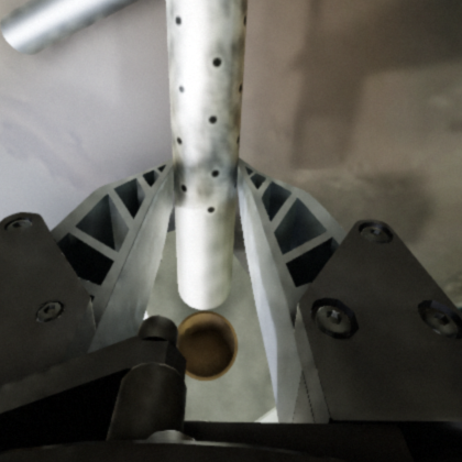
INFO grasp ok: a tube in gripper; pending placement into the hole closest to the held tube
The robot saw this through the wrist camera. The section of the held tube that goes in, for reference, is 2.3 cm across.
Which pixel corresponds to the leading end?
(204, 284)
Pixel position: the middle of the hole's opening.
(205, 342)
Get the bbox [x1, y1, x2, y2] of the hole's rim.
[175, 313, 234, 377]
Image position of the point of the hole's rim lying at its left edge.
(175, 341)
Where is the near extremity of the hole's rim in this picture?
(204, 377)
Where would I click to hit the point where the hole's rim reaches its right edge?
(234, 343)
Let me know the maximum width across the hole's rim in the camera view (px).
64 px
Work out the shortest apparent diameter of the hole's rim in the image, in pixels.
59 px
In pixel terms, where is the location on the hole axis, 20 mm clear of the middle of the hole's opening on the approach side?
(206, 313)
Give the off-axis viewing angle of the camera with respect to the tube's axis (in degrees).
38°
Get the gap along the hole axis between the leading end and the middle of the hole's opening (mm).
20.8 mm
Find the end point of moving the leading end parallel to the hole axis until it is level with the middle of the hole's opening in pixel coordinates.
(203, 314)
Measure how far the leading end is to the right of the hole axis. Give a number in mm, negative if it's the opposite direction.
-1.3
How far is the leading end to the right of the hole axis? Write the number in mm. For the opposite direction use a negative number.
-1.3
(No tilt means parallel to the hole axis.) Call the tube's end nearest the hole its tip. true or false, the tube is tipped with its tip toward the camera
true
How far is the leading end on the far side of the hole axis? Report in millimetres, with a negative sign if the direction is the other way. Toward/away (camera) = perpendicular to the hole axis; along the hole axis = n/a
12.0
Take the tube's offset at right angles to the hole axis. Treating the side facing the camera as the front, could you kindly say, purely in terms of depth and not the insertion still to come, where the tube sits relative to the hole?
Behind it
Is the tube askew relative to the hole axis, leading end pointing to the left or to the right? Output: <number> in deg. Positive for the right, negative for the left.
1
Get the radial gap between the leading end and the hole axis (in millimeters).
12.1 mm
